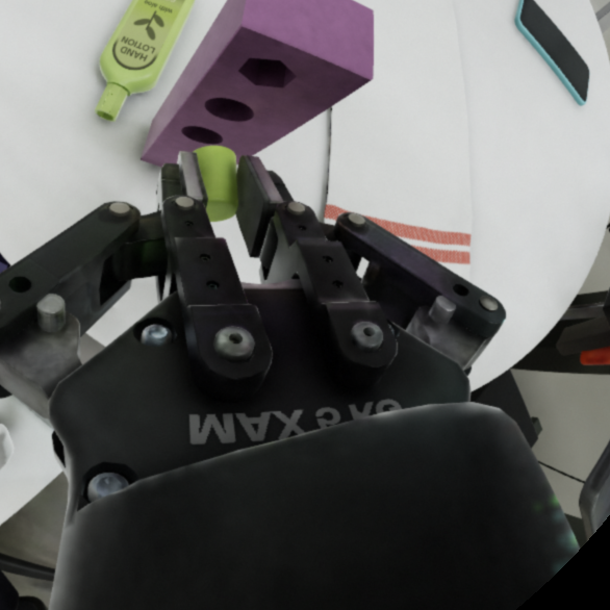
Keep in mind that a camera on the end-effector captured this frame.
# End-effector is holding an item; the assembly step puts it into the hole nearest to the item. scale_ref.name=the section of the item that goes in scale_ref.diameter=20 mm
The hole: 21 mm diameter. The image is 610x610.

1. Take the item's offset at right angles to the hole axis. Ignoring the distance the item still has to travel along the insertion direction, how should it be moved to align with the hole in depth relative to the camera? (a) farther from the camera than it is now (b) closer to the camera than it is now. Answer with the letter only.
b

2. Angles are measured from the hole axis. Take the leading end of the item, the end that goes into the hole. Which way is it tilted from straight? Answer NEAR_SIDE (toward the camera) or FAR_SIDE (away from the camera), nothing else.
FAR_SIDE

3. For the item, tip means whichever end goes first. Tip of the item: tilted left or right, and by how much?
Left by 15°

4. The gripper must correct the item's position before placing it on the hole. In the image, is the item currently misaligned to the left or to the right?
To the left
